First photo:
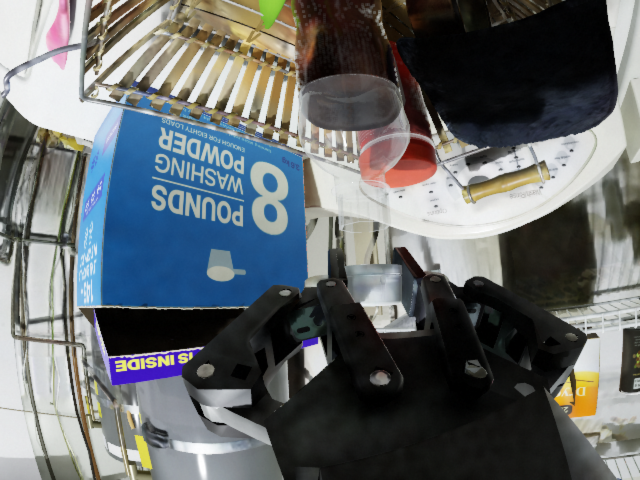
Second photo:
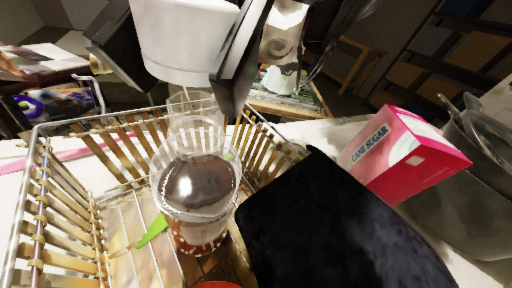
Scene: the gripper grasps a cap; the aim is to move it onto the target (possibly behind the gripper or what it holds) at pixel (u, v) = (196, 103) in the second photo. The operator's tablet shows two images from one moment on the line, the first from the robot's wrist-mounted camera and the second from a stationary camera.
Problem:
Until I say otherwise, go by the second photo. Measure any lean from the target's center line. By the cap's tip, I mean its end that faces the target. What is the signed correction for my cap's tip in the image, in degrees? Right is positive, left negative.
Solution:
-2°
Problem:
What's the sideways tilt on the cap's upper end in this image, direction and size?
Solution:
Left, 2°
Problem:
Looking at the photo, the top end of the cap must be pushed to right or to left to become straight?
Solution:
right
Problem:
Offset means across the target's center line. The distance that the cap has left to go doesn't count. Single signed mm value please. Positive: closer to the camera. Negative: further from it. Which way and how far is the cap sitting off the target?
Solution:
6.9
